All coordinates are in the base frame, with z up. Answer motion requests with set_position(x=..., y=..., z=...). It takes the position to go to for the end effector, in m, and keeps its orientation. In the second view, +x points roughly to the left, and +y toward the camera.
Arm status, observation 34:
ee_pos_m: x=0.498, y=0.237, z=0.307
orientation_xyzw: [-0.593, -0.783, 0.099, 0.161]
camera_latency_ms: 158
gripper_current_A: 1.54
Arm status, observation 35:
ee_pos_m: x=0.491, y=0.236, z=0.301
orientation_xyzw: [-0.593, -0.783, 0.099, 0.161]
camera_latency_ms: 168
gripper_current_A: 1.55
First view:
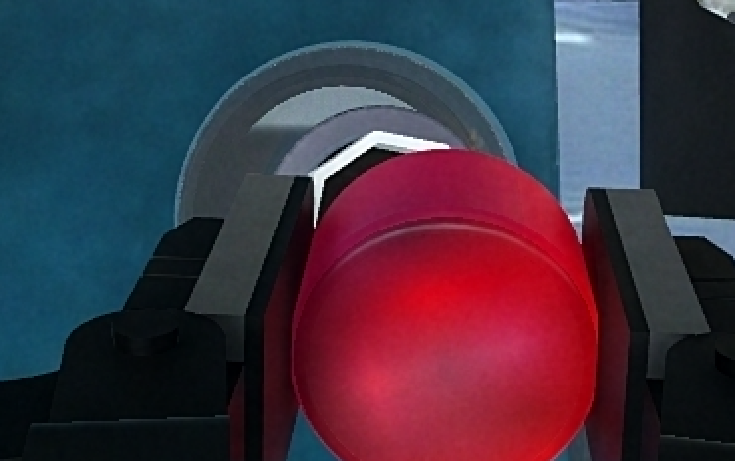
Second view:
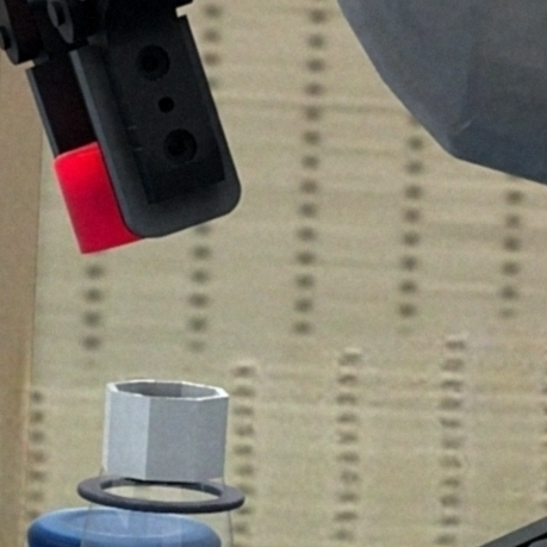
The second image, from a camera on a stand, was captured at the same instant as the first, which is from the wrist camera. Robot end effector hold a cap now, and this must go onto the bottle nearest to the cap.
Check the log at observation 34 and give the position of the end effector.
x=0.498, y=0.237, z=0.307
